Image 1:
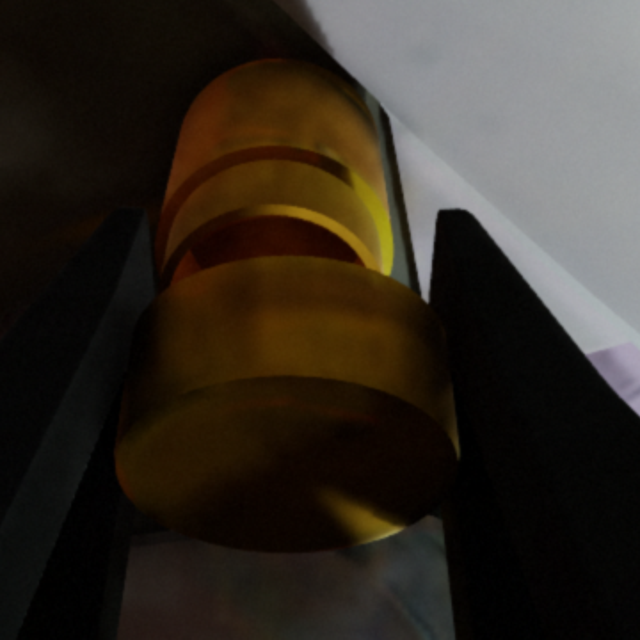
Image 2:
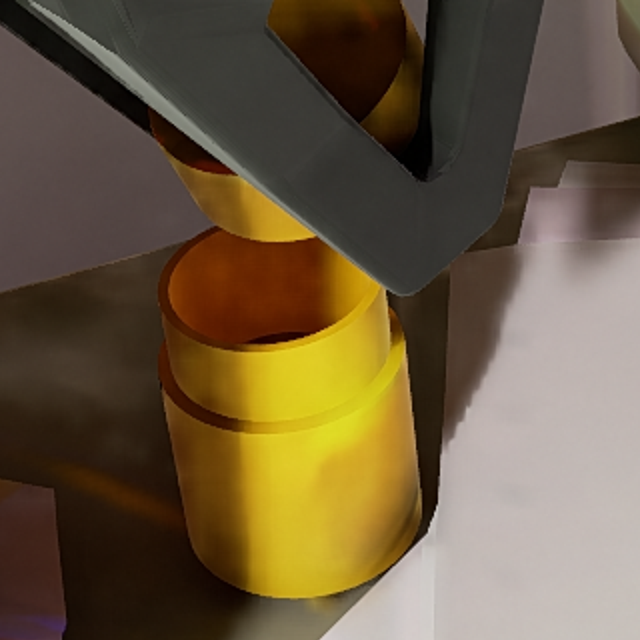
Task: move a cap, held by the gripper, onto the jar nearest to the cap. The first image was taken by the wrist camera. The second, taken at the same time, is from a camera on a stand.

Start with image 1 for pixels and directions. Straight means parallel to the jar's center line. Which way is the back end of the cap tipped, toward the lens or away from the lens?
Away from the lens
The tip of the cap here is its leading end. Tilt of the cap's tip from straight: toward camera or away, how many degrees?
Toward, 19.5°
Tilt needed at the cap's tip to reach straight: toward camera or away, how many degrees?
Away, 19.5°
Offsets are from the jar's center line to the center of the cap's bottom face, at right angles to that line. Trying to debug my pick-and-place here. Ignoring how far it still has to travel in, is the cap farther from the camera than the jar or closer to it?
Closer
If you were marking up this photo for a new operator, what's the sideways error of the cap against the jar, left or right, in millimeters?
Right, 2 mm
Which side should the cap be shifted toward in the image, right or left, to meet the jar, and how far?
Left, 2 mm
